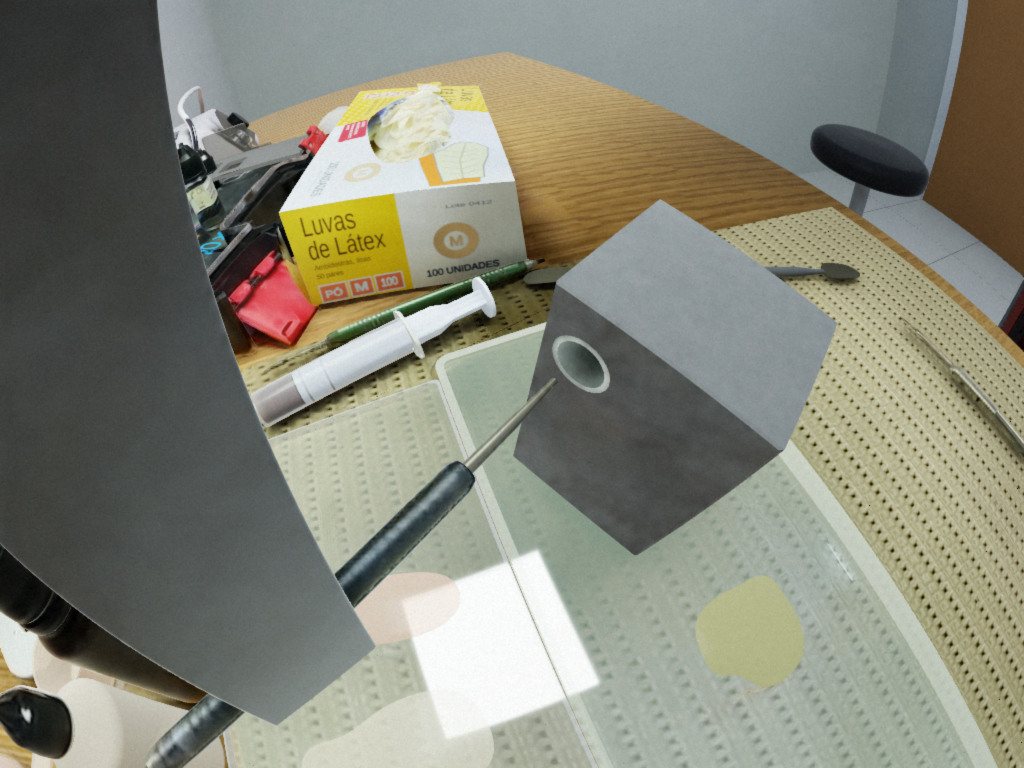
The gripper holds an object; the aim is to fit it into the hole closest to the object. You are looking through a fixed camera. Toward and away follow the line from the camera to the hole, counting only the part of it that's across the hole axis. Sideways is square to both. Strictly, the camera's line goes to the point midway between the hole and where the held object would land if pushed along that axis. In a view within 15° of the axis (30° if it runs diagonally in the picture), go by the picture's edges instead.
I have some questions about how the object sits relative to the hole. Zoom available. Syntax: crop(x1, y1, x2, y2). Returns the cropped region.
crop(430, 330, 610, 510)
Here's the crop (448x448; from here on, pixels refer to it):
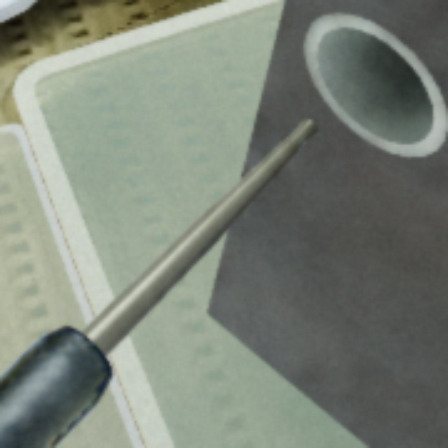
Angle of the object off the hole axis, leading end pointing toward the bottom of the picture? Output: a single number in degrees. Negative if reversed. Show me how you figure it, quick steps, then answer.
Leading end at (315, 120)
30 mm back along its center line: (31, 404)
If it were straight, that would be at (28, 400)
The difference has a component of 4.8 px toward the bottom of the picture
At about 15.44 px/mm, that's 4.8 / 15.44 = 0.3 mm
Its tail end leans asin(0.3 / 30) = 1° that way, so its leading end points toward the top of the picture
Final answer: -1
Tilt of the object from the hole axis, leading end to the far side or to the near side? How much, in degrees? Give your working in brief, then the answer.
If it were straight, the object would be seen about 59° from end-on
It's seen about 60° from end-on
Its tail end leans 60 - 59 = 1° to the far side, so its leading end points to the near side
Final answer: 1° to the near side
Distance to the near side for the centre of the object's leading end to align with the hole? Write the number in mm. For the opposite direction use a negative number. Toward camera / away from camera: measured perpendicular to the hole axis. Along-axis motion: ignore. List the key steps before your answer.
Leading end at (315, 120), hole at (374, 87)
Gap along the axis ≈ 2.9 mm
Pushed straight in, it lands at (338, 98)
Its miss has a component of 32.6 px to the far side
Scale that way ≈ 7.42 px/mm
Offset = 32.6 / 7.42 = 4.4 mm
Final answer: 4.4
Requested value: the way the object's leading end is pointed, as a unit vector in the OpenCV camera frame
[0.65, -0.62, 0.44]
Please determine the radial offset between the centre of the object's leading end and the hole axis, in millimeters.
4.6
